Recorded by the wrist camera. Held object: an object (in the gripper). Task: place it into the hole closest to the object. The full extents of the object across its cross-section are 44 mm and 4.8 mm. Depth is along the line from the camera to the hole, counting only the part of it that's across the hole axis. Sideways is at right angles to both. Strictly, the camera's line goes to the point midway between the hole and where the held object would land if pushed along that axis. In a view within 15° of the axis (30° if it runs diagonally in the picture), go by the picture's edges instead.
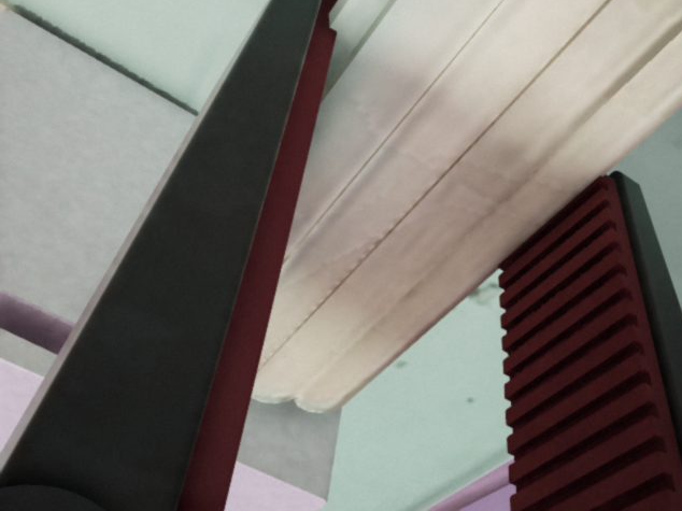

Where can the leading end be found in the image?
(226, 381)

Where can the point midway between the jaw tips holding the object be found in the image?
(430, 144)

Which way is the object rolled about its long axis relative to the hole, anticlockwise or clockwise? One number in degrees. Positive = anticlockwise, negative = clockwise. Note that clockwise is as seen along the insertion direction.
+11.2

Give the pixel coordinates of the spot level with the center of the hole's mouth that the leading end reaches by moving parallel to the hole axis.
(197, 412)

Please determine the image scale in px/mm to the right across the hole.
5.4

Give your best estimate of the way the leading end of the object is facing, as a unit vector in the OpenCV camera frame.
[-0.54, 0.59, 0.60]

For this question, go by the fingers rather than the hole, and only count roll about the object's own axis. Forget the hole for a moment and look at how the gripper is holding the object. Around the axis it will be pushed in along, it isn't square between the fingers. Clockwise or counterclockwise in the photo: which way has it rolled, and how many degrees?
counterclockwise, 10.6 degrees

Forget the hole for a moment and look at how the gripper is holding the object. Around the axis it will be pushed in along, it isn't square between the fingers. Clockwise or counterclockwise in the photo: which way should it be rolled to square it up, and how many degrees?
clockwise, 10.6 degrees

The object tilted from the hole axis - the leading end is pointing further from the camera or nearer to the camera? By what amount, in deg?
2.2° nearer

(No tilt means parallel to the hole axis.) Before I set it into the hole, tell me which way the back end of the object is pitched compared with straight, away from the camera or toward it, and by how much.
Away from the camera by 2.2°

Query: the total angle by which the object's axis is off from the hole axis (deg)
2.3
